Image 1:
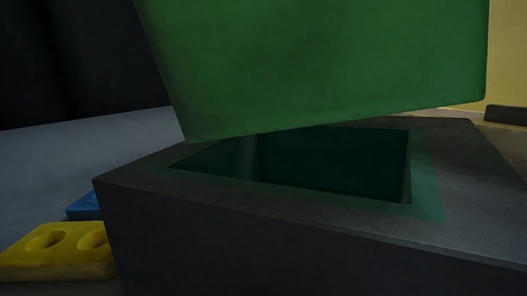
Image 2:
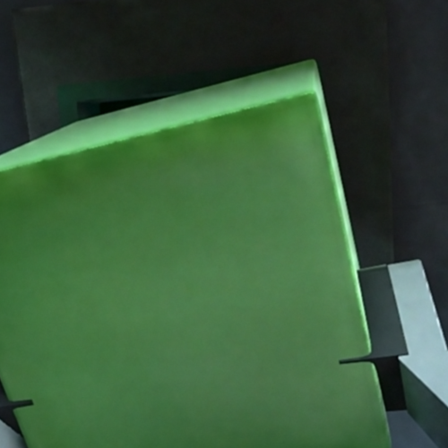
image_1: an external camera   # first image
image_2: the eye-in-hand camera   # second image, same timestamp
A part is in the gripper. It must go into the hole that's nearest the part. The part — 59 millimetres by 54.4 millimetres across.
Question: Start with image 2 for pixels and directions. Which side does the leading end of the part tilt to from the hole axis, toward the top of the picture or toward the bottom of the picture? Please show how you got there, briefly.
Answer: Leading end at (217, 202)
50 mm back along its center line: (171, 289)
If it were straight, that would be at (210, 248)
The difference has a component of 42.6 px toward the bottom of the picture
At about 5.94 px/mm, that's 42.6 / 5.94 = 7.2 mm
Its rear end leans asin(7.2 / 50) = 8° that way, so its leading end points toward the top of the picture
Answer: Up
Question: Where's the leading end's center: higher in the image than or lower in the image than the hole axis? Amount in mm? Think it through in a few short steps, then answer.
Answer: Leading end at (217, 202), hole at (197, 194)
Gap along the axis ≈ 16.1 mm
Pushed straight in, it lands at (218, 193)
Its miss has a component of 1.7 px toward the top of the picture
Scale that way ≈ 3.67 px/mm
Offset = 1.7 / 3.67 = 0.5 mm
Answer: 0.5 mm higher
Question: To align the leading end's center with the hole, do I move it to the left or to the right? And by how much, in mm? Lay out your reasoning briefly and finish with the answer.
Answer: Leading end at (217, 202), hole at (197, 194)
Gap along the axis ≈ 16.1 mm
Pushed straight in, it lands at (218, 193)
Its miss has a component of 21.5 px to the right
Scale that way ≈ 3.7 px/mm
Offset = 21.5 / 3.7 = 5.8 mm
Answer: 5.8 mm left
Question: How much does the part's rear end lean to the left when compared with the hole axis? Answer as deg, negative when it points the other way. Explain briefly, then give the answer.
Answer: Leading end at (217, 202)
50 mm back along its center line: (171, 289)
If it were straight, that would be at (210, 248)
The difference has a component of 38.9 px to the left
At about 6.12 px/mm, that's 38.9 / 6.12 = 6.4 mm
Its rear end leans asin(6.4 / 50) = 7° that way, so its leading end points to the right
Answer: 7
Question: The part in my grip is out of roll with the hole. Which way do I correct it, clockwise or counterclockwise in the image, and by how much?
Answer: Clockwise, by 9°.
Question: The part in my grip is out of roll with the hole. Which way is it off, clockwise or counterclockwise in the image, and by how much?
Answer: Counterclockwise, by 9°.
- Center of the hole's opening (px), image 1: (302, 146)
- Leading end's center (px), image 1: (320, 94)
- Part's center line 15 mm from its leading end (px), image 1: (311, 40)
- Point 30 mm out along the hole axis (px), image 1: (300, 44)
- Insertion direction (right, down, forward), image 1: [0.06, 0.95, 0.31]
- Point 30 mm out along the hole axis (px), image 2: (189, 213)
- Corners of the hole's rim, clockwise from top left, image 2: (76, 100), (303, 79), (314, 285), (100, 300)
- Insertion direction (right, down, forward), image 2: [0.07, -0.18, 0.98]
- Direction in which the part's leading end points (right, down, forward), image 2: [0.19, -0.32, 0.93]
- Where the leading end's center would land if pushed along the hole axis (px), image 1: (320, 147)
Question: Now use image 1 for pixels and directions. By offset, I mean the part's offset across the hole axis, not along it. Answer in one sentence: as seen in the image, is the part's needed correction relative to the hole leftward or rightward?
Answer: Its needed correction is leftward.
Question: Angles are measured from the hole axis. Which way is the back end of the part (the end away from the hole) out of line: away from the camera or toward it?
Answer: Toward it
